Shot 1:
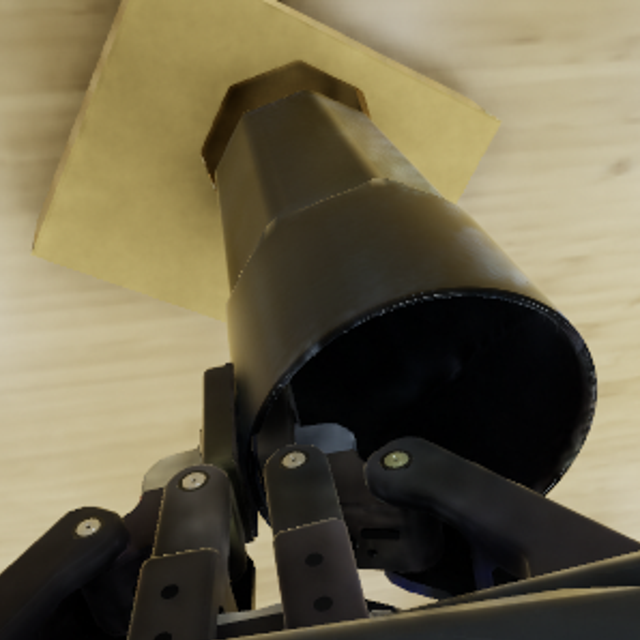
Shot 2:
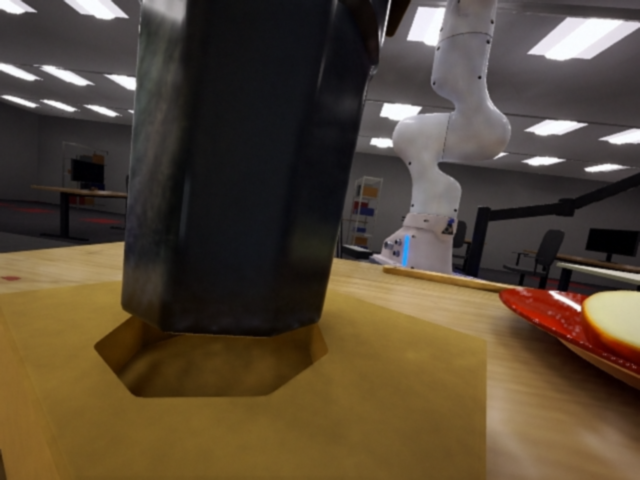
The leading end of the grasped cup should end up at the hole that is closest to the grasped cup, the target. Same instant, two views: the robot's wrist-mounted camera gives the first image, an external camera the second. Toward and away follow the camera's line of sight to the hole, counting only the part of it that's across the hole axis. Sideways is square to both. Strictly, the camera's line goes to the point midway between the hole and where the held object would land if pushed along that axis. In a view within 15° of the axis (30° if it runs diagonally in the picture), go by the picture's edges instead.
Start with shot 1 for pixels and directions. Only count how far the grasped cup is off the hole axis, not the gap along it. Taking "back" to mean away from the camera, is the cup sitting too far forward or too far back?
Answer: too far back
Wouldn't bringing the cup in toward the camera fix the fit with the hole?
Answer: Yes
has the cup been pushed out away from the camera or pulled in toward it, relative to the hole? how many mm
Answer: pushed out away from the camera, 3.9 mm
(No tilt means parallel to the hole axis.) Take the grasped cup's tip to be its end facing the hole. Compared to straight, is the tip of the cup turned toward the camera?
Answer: Yes
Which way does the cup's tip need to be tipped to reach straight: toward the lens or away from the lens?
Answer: Away from the lens, by 8°.
